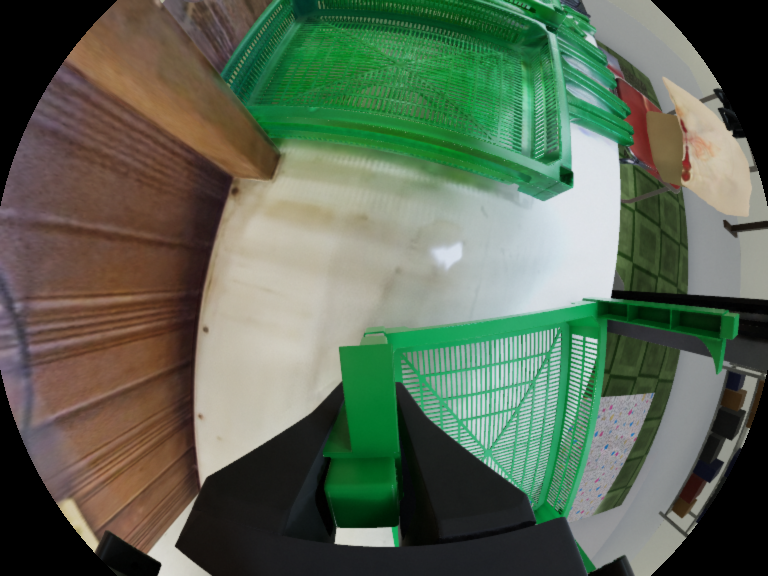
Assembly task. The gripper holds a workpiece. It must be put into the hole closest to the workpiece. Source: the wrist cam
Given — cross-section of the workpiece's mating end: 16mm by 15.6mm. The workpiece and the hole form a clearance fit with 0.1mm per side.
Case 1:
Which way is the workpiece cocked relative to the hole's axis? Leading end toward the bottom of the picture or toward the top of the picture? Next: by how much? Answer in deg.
Down, 1°
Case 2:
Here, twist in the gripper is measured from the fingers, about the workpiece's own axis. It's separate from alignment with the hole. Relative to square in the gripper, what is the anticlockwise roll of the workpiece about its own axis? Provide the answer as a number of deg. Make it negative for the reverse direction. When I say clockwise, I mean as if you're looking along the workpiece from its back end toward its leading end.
6
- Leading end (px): [375, 345]
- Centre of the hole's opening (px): [375, 342]
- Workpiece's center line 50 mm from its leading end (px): [374, 362]
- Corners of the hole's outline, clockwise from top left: [364, 334], [384, 332], [386, 351], [367, 353]
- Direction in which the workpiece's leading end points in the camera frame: [-0.01, -0.01, 1.00]
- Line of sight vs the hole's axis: 13°
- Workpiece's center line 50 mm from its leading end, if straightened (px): [373, 363]
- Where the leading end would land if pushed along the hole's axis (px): [375, 343]
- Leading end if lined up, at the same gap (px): [375, 344]
